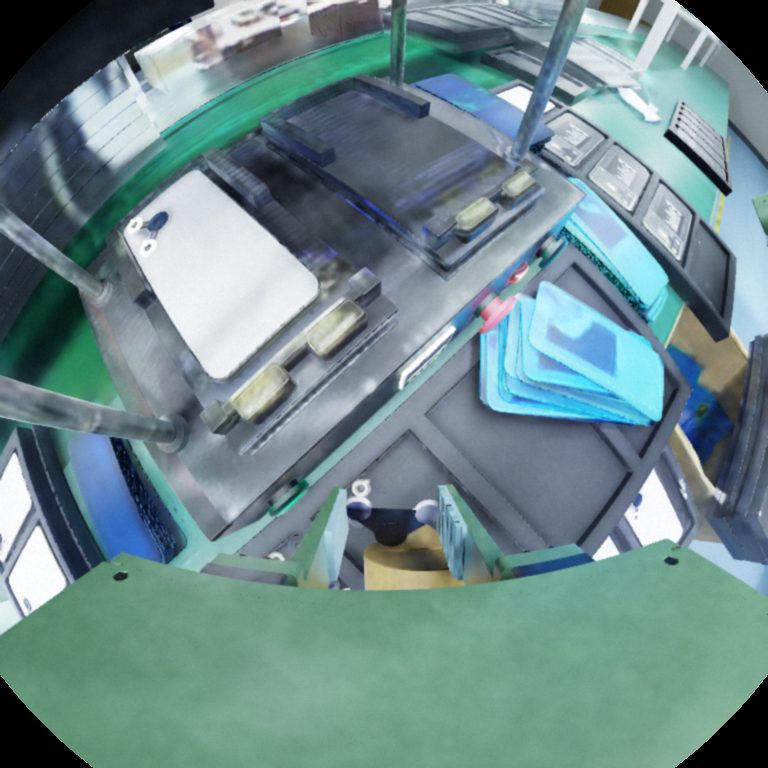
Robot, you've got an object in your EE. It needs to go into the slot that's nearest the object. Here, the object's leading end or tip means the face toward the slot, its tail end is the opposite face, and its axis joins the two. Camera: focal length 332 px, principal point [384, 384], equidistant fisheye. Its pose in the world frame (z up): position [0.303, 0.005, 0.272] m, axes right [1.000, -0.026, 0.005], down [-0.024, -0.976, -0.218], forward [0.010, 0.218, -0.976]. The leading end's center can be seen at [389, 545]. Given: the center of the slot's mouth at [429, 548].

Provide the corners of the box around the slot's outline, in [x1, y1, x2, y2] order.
[388, 544, 471, 551]

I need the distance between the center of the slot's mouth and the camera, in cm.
18.5 cm

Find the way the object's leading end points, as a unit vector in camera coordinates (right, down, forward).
[-0.07, 0.96, 0.29]

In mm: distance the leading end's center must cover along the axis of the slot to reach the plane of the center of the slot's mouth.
3 mm

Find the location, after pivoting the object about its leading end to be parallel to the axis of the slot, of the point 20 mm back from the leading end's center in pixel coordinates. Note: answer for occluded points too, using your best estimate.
[388, 509]

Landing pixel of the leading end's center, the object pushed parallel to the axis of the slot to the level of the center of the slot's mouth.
[389, 551]

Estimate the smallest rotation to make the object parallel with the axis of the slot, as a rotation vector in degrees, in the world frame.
[-29, 0, 5]

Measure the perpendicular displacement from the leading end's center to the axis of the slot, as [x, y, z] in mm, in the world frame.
[21.3, 0.0, -2.0]

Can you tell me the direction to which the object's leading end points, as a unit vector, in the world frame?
[-0.09, -0.87, -0.49]

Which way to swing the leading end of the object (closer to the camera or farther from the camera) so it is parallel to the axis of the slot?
Closer

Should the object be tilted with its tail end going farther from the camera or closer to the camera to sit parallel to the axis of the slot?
Farther

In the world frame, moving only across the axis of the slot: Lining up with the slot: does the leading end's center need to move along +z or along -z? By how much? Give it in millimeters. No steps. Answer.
2 mm -z

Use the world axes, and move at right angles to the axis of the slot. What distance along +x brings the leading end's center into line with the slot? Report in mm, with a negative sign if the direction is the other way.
21

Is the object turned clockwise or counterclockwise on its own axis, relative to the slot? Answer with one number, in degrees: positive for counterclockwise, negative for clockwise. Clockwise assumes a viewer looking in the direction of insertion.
0
